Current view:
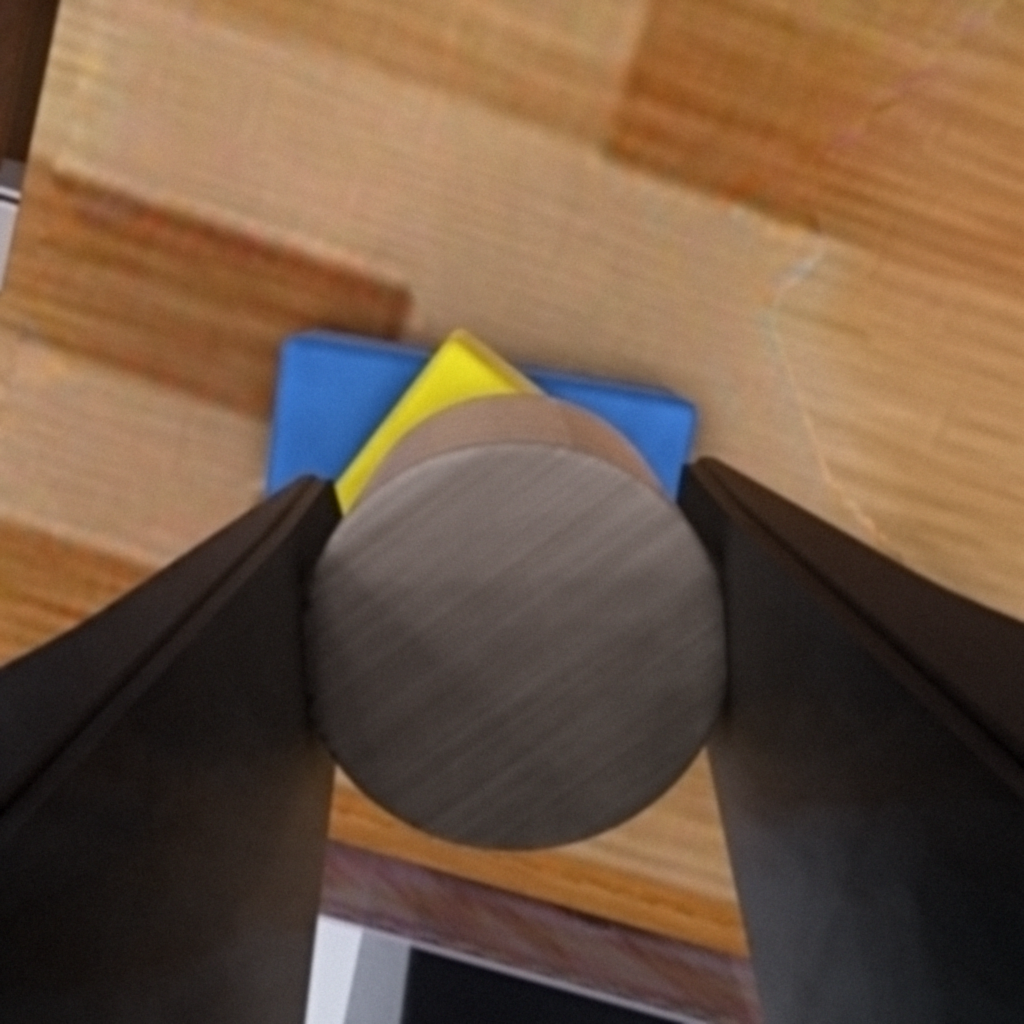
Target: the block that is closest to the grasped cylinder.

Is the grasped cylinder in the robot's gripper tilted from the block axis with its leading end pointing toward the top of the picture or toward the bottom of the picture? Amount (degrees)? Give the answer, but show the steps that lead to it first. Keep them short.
Leading end at (512, 550)
20 mm back along its center line: (513, 616)
If it were straight, that would be at (515, 613)
The difference has a component of 2.6 px toward the bottom of the picture
At about 12.21 px/mm, that's 2.6 / 12.21 = 0.2 mm
Its back end leans asin(0.2 / 20) = 1° that way, so its leading end points toward the top of the picture
Answer: up, 1°

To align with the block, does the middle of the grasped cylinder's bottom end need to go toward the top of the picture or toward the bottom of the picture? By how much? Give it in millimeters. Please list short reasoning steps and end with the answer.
Leading end at (512, 550), block at (479, 514)
Gap along the axis ≈ 31.4 mm
Pushed straight on, it lands at (508, 487)
Its miss has a component of 27.0 px toward the top of the picture
Scale that way ≈ 7.79 px/mm
Offset = 27.0 / 7.79 = 3.5 mm
Answer: down, 3.5 mm
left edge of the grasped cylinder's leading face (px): (353, 550)
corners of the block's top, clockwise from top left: (450, 334), (658, 499), (505, 682), (300, 530)
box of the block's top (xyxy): [300, 334, 658, 682]
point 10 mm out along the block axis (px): (477, 533)
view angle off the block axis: 13°
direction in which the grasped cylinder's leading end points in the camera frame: [-0.01, -0.22, 0.97]
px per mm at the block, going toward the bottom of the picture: 7.8
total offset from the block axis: 5.1 mm
